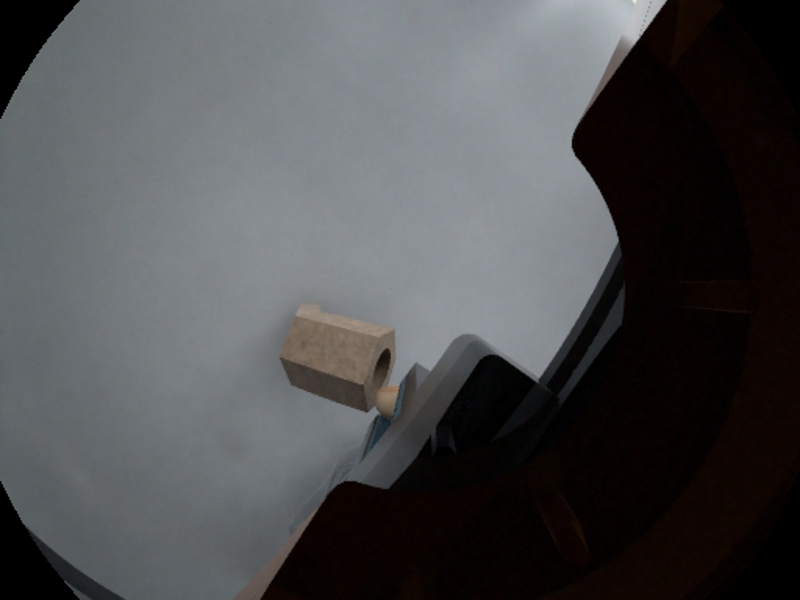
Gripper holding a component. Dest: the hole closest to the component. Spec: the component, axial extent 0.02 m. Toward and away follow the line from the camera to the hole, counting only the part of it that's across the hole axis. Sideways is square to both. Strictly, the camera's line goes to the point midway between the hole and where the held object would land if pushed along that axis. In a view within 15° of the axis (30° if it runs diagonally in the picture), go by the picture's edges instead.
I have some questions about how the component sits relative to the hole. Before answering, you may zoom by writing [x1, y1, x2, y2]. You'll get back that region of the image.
[290, 310, 470, 490]
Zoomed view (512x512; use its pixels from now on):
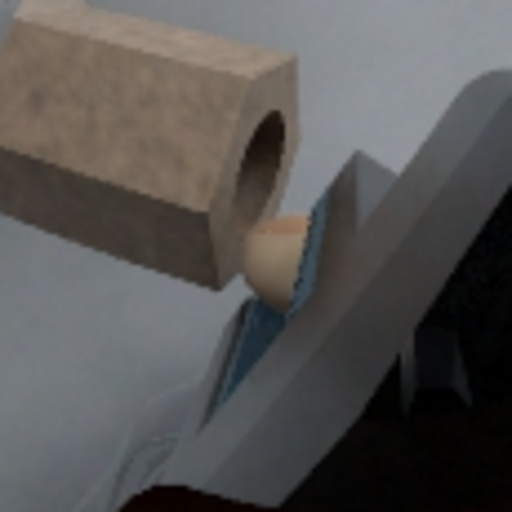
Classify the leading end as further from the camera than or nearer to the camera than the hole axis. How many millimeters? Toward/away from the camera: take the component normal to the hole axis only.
nearer, 7 mm
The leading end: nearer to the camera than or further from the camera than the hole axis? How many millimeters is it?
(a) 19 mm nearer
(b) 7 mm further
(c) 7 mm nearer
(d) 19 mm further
c
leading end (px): [243, 247]
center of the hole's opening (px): [259, 171]
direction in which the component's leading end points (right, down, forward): [-0.93, -0.18, 0.33]
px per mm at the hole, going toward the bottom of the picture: 7.4
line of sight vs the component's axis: 71°
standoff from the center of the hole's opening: 3 mm
